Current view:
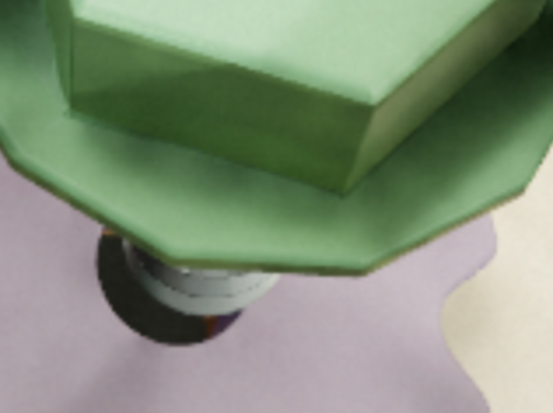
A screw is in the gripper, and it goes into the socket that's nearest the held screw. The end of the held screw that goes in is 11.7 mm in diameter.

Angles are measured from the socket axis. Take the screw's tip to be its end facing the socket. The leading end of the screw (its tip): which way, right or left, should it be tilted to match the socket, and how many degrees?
Left, 12°
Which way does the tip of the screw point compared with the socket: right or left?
Right
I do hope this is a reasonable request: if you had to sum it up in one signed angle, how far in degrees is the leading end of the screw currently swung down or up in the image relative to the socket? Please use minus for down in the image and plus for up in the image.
-3°
